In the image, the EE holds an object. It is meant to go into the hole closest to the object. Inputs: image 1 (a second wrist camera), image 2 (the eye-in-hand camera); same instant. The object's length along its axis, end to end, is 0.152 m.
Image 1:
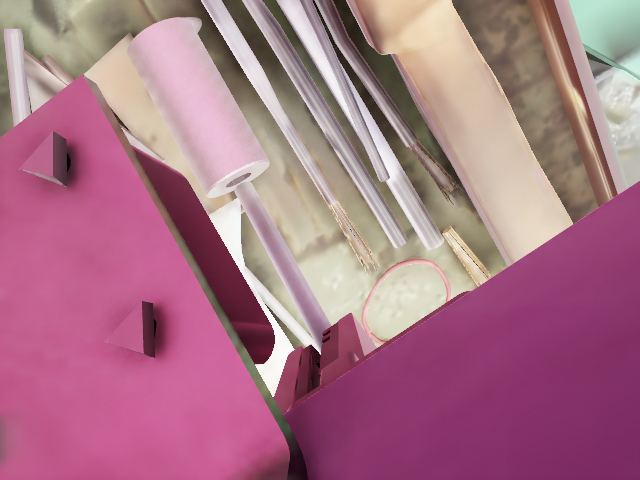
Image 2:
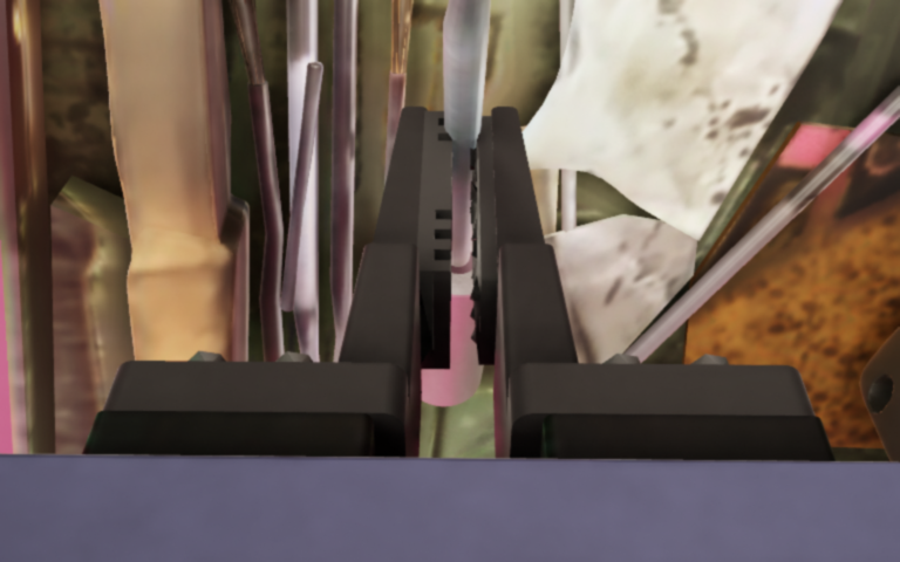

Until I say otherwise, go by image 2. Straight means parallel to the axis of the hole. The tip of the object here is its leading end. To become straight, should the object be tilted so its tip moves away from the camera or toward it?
It should be tilted so its tip moves toward the camera.
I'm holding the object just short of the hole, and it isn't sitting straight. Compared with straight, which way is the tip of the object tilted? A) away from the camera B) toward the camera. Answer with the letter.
A
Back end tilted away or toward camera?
toward
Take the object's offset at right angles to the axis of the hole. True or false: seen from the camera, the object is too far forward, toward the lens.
True
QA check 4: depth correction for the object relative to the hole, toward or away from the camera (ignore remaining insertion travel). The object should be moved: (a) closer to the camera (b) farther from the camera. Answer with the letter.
b
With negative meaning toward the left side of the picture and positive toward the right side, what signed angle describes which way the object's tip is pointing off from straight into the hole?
+2°
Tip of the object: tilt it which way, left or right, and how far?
2° to the left
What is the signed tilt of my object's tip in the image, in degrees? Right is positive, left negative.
2°
